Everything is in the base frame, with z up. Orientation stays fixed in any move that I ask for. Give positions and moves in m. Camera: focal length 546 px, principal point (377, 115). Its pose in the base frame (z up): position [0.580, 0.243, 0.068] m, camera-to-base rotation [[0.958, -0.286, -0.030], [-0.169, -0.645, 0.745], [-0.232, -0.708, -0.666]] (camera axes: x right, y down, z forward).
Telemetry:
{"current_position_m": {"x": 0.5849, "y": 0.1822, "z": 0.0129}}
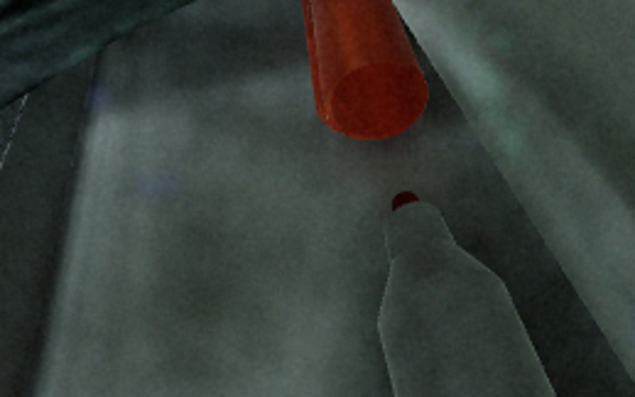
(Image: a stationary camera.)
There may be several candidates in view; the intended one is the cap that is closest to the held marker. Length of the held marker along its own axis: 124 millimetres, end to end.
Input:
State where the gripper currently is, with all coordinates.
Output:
{"x": 0.5849, "y": 0.1822, "z": 0.0129}
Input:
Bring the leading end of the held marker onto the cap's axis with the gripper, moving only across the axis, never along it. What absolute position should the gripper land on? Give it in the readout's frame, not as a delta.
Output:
{"x": 0.5849, "y": 0.1822, "z": 0.0133}
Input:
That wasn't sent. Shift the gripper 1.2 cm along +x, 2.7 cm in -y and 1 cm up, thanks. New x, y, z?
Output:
{"x": 0.5969, "y": 0.1552, "z": 0.0229}
